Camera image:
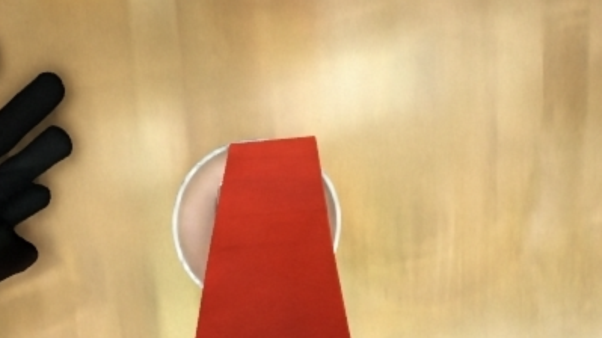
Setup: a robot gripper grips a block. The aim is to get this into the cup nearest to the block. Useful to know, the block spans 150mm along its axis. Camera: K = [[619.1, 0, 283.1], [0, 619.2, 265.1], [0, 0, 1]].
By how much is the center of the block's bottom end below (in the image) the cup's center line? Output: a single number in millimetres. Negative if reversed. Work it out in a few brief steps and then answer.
Leading end at (276, 177), cup at (257, 226)
Gap along the axis ≈ 9.4 mm
Pushed straight in, it lands at (276, 176)
Its miss has a component of 49.4 px toward the top of the picture
Scale that way ≈ 2.18 px/mm
Offset = 49.4 / 2.18 = 22.7 mm
=> -22.7

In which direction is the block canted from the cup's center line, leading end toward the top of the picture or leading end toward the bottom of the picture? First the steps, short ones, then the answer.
Leading end at (276, 177)
50 mm back along its center line: (277, 230)
If it were straight, that would be at (275, 184)
The difference has a component of 46.7 px toward the bottom of the picture
At about 2.73 px/mm, that's 46.7 / 2.73 = 17.1 mm
Its back end leans asin(17.1 / 50) = 20° that way, so its leading end points toward the top of the picture
=> Up

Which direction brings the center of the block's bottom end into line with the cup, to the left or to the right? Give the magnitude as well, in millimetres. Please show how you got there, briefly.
Leading end at (276, 177), cup at (257, 226)
Gap along the axis ≈ 9.4 mm
Pushed straight in, it lands at (276, 176)
Its miss has a component of 19.9 px to the right
Scale that way ≈ 2.18 px/mm
Offset = 19.9 / 2.18 = 9.1 mm
=> Left, 9.1 mm
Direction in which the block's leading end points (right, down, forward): [-0.02, -0.51, 0.86]
